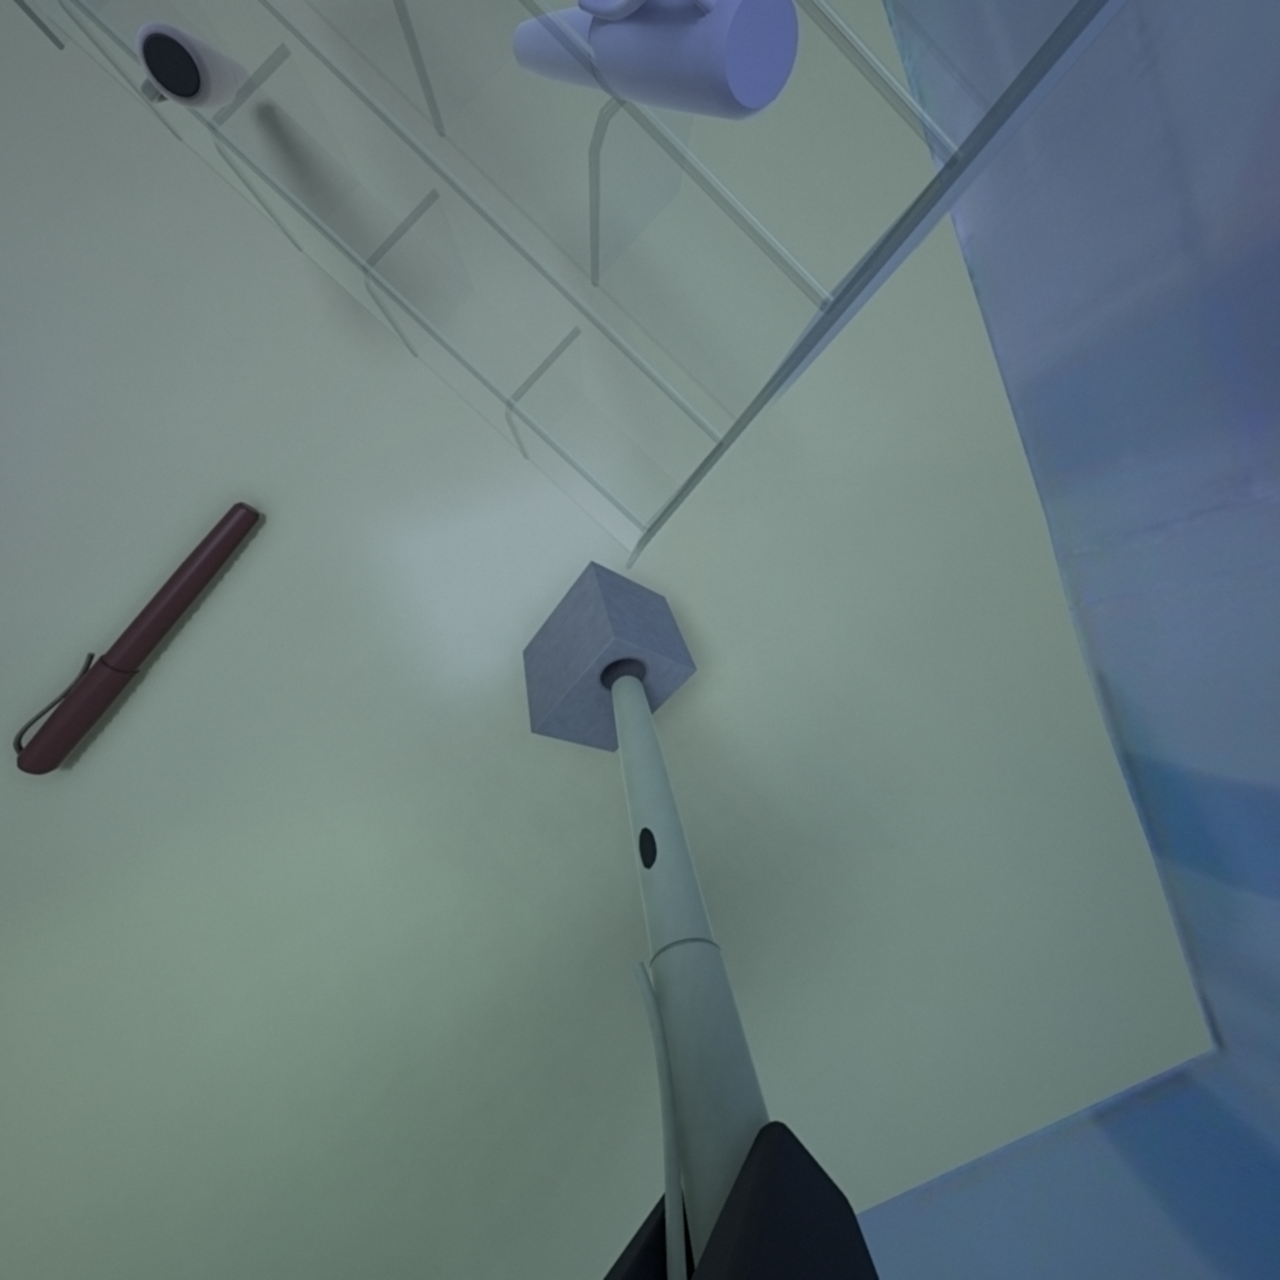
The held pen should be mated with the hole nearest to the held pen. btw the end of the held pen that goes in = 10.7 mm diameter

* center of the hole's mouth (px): [623, 675]
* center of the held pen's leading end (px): [626, 685]
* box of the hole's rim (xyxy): [599, 658, 646, 691]
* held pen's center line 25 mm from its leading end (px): [637, 737]
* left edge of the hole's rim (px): [600, 682]
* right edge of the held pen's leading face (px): [640, 681]
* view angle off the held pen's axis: 37°
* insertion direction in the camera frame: [-0.24, -0.67, 0.70]
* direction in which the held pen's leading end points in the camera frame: [-0.15, -0.51, 0.85]
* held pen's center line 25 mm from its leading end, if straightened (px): [645, 748]
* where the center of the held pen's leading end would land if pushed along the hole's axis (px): [624, 679]
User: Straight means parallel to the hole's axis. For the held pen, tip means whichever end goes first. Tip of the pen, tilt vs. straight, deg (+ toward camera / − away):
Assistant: -13°
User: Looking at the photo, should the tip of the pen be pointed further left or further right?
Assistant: It should be pointed further left.
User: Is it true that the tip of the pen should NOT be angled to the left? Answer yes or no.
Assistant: no
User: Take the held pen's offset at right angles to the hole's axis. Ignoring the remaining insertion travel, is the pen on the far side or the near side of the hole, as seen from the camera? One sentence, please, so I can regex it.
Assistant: It is on the far side.
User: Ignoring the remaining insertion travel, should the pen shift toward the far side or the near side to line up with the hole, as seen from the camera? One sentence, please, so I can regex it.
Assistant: It should shift toward the near side.
